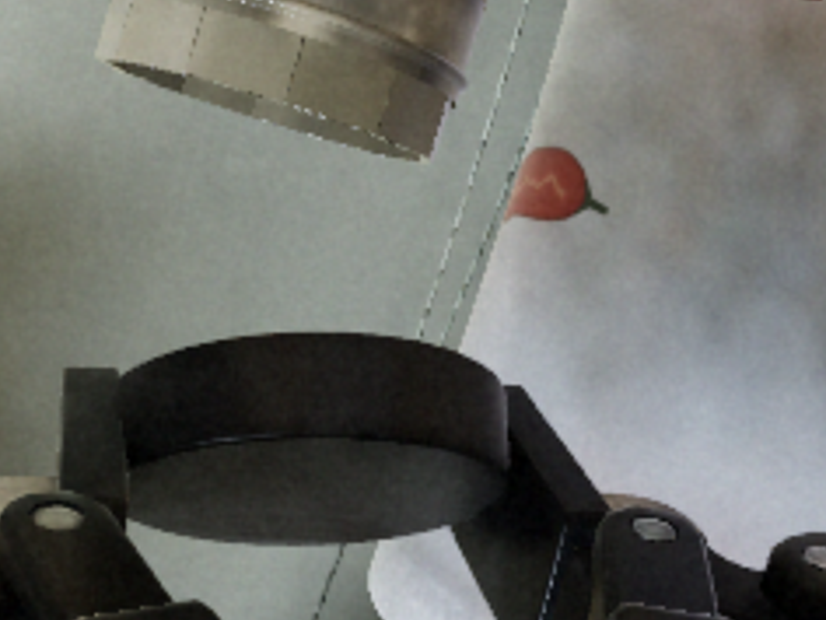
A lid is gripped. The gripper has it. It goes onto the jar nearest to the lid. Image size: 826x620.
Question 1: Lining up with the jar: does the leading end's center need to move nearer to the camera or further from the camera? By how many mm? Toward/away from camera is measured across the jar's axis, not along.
Can't tell exactly from this view: probably between 5.0 mm nearer and 17.0 mm further. I'd look again from closer, or from another side.

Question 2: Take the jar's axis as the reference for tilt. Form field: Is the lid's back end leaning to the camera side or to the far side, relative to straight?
The back end leans 29° to the camera side.

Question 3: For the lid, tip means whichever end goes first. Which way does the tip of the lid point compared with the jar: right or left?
Left

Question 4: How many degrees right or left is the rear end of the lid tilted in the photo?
17° right.

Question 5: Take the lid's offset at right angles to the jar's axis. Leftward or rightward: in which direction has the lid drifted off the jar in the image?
Rightward
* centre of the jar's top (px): (265, 110)
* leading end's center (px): (304, 408)
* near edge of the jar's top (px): (259, 94)
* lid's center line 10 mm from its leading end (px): (305, 485)
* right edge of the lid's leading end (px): (496, 413)
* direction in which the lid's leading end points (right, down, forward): [0.04, -0.92, 0.39]
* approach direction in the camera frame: [0.29, -0.95, -0.13]
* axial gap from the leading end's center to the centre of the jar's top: 33.6 mm
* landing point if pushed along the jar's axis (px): (387, 149)
